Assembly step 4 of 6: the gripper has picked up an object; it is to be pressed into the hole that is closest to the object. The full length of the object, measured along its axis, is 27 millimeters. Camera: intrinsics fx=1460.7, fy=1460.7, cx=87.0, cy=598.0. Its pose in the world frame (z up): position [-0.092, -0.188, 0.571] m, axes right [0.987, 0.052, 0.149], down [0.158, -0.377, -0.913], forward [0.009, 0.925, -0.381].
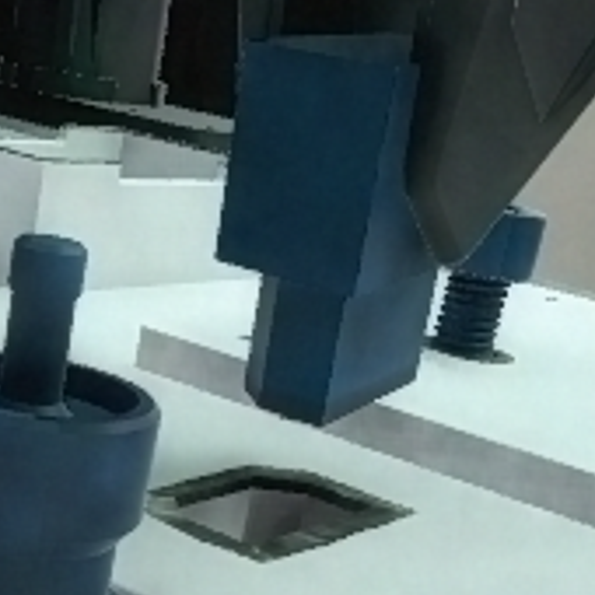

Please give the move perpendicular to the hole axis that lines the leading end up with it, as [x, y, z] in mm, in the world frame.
[-3.6, -7.2, 0.0]
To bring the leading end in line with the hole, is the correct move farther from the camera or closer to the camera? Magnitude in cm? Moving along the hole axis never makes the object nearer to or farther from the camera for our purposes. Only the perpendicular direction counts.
Closer, 0.77 cm
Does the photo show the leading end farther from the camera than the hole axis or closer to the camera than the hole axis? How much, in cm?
Farther, 0.77 cm
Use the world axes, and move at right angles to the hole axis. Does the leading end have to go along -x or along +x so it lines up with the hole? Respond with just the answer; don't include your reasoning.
-x
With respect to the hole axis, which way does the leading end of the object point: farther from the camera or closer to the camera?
Farther
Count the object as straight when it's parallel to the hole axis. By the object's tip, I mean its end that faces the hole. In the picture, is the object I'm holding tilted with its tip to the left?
No
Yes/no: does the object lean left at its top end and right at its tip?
yes
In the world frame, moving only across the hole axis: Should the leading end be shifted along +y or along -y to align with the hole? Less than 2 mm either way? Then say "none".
-y
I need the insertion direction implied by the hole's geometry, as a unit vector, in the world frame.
[0.00, 0.00, -1.00]
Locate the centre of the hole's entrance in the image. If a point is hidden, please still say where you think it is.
(265, 505)
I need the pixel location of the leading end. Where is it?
(323, 388)
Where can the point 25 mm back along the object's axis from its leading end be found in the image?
(380, 72)
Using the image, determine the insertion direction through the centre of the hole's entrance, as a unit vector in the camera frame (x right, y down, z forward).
[-0.15, 0.91, 0.38]
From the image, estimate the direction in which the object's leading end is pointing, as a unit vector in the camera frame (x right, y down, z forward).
[-0.10, 0.88, 0.46]
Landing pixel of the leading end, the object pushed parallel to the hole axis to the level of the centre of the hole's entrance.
(302, 484)
